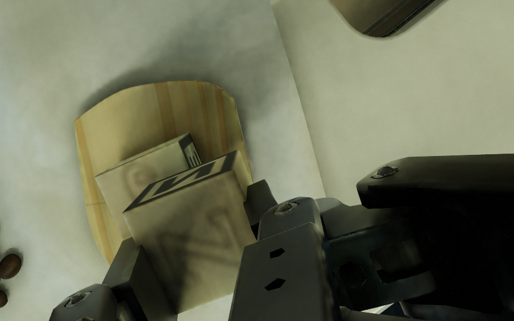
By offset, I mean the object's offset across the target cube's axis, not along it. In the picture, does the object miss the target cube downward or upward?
It misses downward in the picture.

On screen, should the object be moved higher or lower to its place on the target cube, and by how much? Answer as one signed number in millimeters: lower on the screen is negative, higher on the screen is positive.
+2 mm

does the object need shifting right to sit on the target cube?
no

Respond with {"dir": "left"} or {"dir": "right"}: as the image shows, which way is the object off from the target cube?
{"dir": "right"}

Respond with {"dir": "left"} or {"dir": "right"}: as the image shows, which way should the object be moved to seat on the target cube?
{"dir": "left"}

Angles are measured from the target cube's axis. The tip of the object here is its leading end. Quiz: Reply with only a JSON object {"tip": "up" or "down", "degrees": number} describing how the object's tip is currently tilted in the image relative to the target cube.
{"tip": "up", "degrees": 2.1}

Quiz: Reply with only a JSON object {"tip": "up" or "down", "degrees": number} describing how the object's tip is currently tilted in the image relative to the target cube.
{"tip": "up", "degrees": 2.1}
